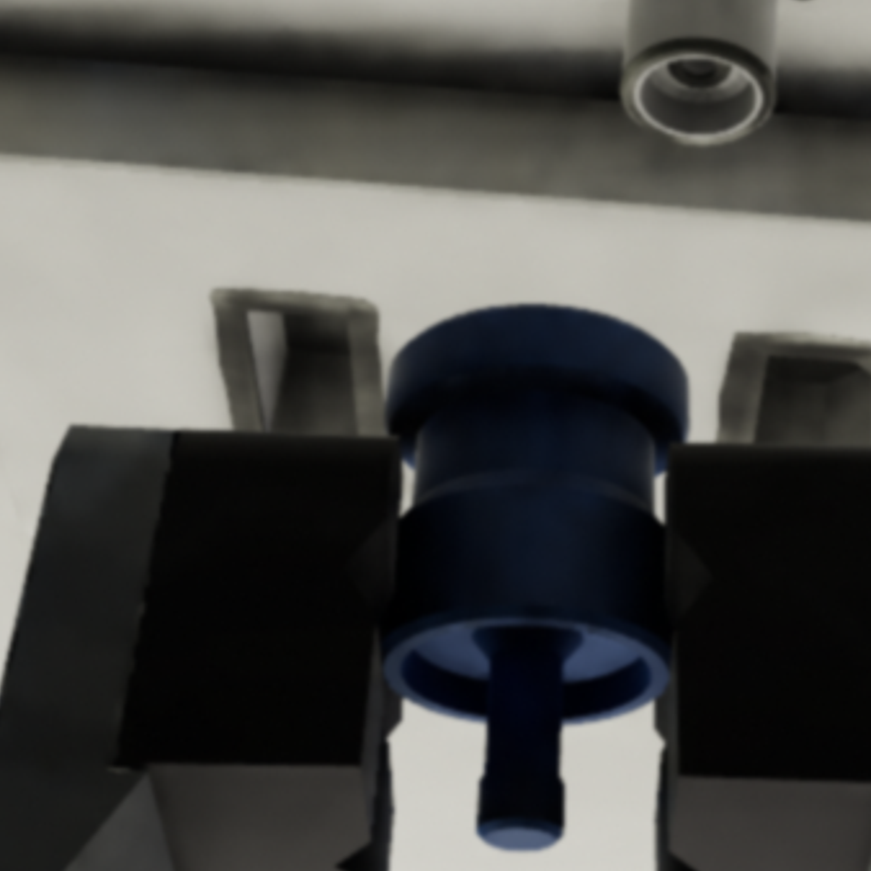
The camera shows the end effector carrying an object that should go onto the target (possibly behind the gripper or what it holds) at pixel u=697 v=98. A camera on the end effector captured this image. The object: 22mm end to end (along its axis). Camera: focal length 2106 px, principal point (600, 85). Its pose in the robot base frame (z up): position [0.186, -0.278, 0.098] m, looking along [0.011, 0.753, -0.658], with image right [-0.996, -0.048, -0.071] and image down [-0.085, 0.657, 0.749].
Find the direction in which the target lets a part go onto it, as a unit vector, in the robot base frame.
[0.00, 0.00, -1.00]

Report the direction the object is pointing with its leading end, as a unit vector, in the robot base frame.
[0.06, -0.06, -1.00]

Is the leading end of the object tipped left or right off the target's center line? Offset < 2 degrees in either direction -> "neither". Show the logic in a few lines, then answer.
Leading end at (538, 377)
20 mm back along its center line: (522, 784)
If it were straight, that would be at (496, 771)
The difference has a component of 26.3 px right
At about 23.27 px/mm, that's 26.3 / 23.27 = 1.1 mm
Its back end leans asin(1.1 / 20) = 3° that way, so its leading end points left
Final answer: Left

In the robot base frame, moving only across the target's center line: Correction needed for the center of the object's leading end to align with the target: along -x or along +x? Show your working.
Move right ≈ 7.0 mm, along [-1.00, -0.01, 0.00]
Move farther from the camera ≈ -1.9 mm, along [-0.01, 1.00, 0.00]
x: 7.0 × -1.0 + -1.9 × -0.01 = -7.0 mm
Final answer: -x

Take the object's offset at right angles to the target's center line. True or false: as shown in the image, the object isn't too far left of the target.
False

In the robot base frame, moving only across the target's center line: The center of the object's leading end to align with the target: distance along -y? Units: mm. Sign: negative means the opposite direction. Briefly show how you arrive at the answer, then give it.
Move right ≈ 7.0 mm, along [-1.00, -0.01, 0.00]
Move farther from the camera ≈ -1.9 mm, along [-0.01, 1.00, 0.00]
y: 7.0 × -0.01 + -1.9 × 1.0 = -2.0 mm
Final answer: 2.0

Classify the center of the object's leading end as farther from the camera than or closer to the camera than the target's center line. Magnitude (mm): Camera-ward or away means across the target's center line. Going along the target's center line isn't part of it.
Farther, 1.9 mm

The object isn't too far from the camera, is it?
Yes, it is.

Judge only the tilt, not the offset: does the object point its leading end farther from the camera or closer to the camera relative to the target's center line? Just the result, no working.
Closer

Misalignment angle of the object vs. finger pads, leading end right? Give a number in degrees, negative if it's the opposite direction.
0

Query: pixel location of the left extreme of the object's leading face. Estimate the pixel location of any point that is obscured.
(388, 372)

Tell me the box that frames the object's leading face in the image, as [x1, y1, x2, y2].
[388, 298, 688, 447]

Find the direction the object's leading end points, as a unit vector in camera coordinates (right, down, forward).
[0.02, -0.79, 0.61]

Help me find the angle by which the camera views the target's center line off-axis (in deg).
49 degrees

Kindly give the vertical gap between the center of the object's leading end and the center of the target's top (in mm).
17.3 mm
